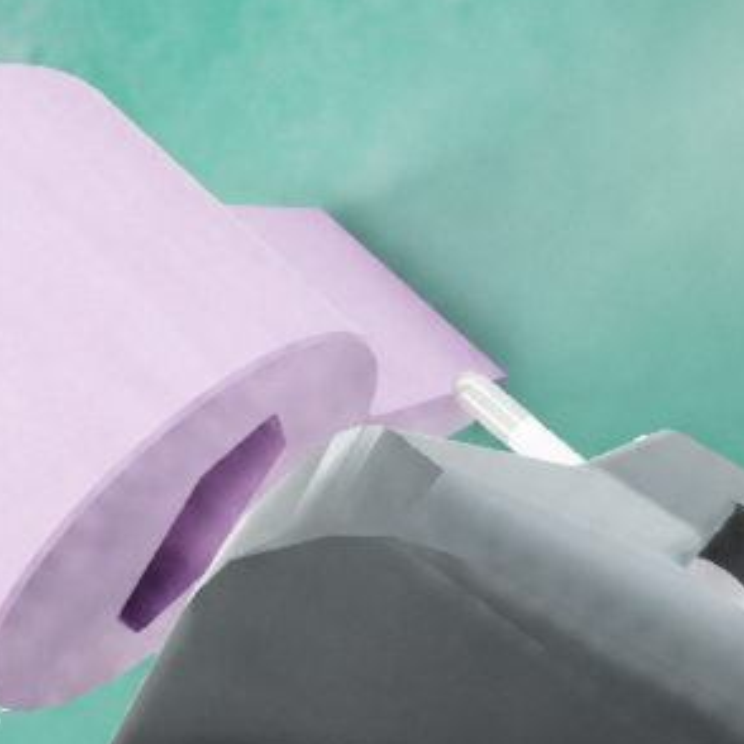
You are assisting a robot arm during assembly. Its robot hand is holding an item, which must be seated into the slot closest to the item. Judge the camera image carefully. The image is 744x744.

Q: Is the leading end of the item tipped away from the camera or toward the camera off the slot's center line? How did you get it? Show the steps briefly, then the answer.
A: If it were straight, the item would be seen about 76° from end-on
It's seen about 69° from end-on
Its back end leans 76 - 69 = 7° toward the camera, so its leading end points away from the camera
=> Away
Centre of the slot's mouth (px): (201, 530)
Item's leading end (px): (413, 442)
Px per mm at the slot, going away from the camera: 3.0
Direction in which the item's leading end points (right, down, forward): [-0.69, -0.65, 0.32]
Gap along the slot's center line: 10.9 mm
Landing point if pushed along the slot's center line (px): (343, 377)
